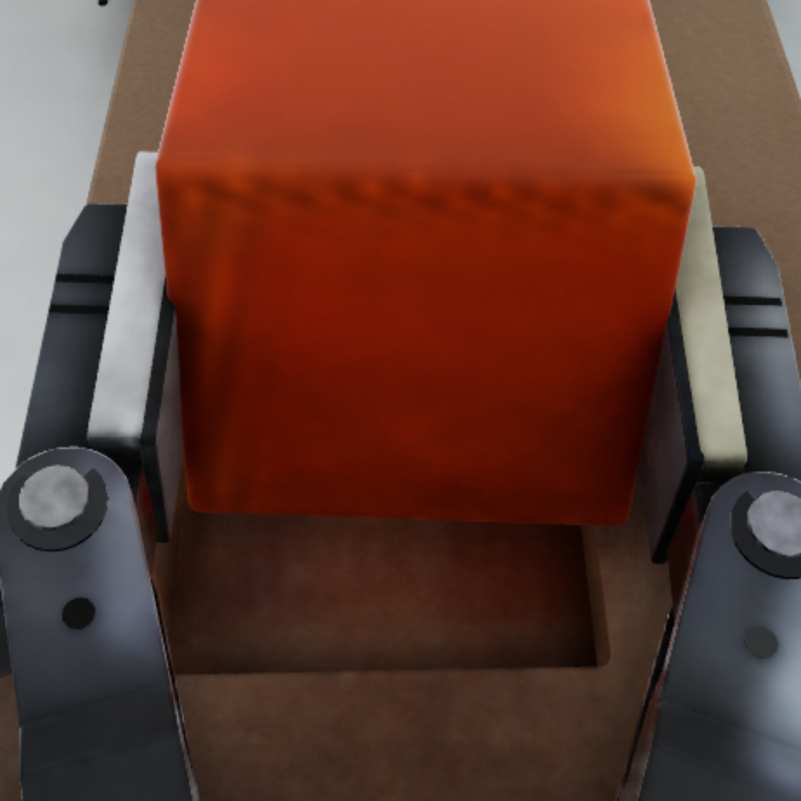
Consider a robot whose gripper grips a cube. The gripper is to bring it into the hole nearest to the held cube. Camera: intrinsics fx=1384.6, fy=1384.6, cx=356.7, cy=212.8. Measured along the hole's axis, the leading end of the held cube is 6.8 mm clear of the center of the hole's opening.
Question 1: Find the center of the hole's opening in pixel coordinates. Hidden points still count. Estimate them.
[372, 471]
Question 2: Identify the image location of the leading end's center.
[408, 366]
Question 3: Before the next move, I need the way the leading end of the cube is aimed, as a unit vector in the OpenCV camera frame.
[-0.01, 0.78, 0.62]
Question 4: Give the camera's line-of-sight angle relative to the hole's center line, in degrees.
36.0 deg
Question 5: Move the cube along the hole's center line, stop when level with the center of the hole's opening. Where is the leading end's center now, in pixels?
[410, 400]
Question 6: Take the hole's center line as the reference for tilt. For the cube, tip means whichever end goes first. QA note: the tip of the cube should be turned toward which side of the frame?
Right
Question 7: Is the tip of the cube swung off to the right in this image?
No.
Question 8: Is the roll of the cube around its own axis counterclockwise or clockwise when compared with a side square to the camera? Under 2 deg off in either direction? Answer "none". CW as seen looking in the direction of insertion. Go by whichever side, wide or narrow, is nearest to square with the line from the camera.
none
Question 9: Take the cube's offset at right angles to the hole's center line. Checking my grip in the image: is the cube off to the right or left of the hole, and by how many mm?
Right, 6 mm
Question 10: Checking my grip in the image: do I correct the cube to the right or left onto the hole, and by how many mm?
Left, 6 mm
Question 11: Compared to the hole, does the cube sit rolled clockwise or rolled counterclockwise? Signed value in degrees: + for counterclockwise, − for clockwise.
-0.9
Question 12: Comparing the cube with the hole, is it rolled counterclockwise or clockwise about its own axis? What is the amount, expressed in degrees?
Clockwise, 0.9 deg
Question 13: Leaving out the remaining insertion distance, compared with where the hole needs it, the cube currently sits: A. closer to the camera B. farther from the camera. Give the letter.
B
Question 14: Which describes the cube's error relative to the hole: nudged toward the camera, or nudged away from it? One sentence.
It's nudged away from the camera.
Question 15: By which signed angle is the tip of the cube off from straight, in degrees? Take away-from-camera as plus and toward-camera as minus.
-5.0°
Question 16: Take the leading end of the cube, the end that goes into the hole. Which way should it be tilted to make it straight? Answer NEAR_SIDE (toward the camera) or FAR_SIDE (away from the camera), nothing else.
FAR_SIDE
